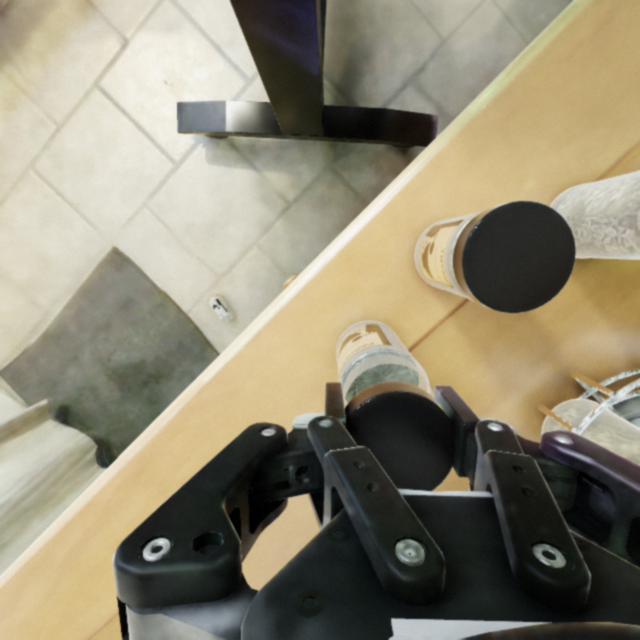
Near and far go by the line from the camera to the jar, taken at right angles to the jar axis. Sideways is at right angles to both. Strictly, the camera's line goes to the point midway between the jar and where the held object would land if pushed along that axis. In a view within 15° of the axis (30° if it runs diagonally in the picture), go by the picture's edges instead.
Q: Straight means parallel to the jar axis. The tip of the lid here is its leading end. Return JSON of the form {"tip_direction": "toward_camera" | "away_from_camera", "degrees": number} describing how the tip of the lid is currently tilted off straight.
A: {"tip_direction": "away_from_camera", "degrees": 2}

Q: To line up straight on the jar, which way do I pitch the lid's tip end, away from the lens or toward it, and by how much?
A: Toward the lens, 2°

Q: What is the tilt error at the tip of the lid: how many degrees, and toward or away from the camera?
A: 2° away from the camera

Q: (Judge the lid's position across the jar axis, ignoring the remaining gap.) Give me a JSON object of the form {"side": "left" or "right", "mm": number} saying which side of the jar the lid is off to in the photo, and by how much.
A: {"side": "left", "mm": 2.5}

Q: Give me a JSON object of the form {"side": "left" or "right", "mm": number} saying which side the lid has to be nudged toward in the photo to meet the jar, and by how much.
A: {"side": "right", "mm": 2.5}

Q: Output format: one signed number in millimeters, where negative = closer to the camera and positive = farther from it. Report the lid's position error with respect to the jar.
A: 5.4

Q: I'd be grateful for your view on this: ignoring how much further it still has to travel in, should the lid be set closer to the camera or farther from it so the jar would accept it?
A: closer
